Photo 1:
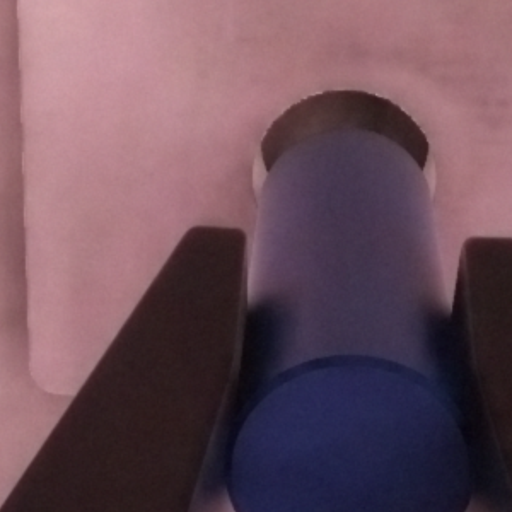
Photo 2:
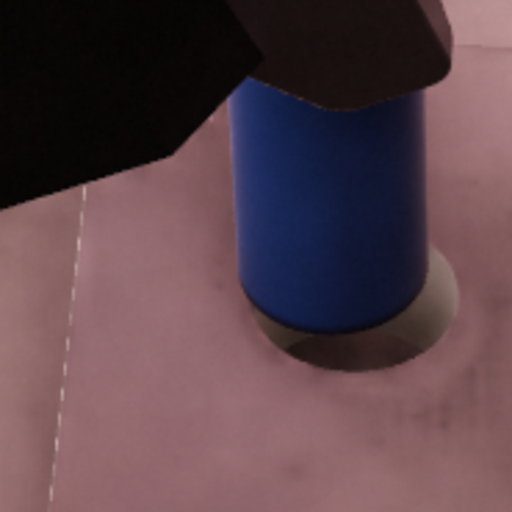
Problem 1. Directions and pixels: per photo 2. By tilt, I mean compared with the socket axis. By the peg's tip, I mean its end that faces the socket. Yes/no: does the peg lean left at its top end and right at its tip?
yes
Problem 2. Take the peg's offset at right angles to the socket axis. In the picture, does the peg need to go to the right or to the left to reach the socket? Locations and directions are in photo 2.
It needs to go to the right.
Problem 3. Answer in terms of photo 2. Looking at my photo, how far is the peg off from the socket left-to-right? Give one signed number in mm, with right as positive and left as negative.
-1.8 mm
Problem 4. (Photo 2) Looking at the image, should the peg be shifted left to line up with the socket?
No
